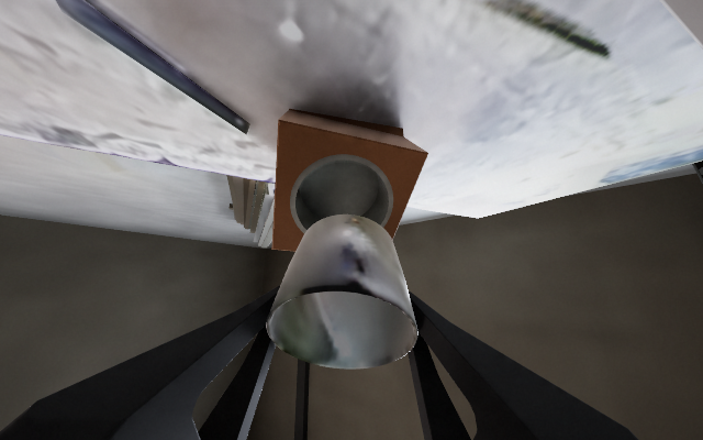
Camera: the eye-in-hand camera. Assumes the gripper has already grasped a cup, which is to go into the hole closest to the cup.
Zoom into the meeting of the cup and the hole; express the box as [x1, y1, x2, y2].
[190, 160, 460, 430]
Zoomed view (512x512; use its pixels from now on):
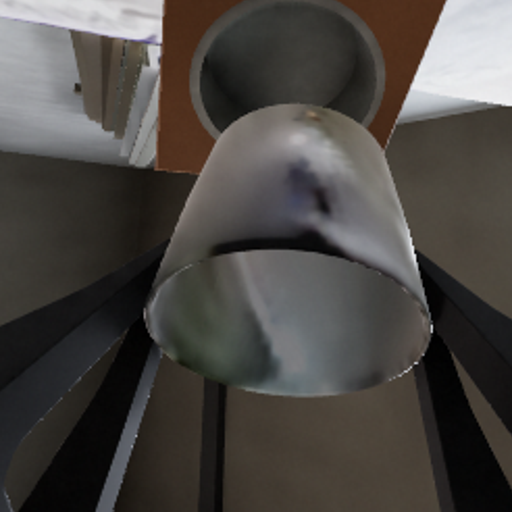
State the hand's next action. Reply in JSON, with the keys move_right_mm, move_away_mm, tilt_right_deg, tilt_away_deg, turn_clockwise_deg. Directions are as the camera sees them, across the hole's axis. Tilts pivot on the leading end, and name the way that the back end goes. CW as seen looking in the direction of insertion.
{"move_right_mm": 2.5, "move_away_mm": -13.8, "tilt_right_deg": 9, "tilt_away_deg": -1, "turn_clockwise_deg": 0}
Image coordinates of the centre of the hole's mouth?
[291, 89]
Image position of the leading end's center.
[299, 174]
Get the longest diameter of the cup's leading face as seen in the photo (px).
175 px
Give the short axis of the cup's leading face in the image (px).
129 px
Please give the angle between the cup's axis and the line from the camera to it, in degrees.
44 degrees
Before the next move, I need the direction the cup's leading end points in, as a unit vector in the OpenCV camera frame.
[0.03, -0.58, 0.82]
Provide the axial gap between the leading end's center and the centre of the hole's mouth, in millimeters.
32.6 mm
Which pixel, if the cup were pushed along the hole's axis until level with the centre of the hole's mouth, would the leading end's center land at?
[290, 120]
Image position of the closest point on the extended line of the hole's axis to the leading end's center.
[301, 140]
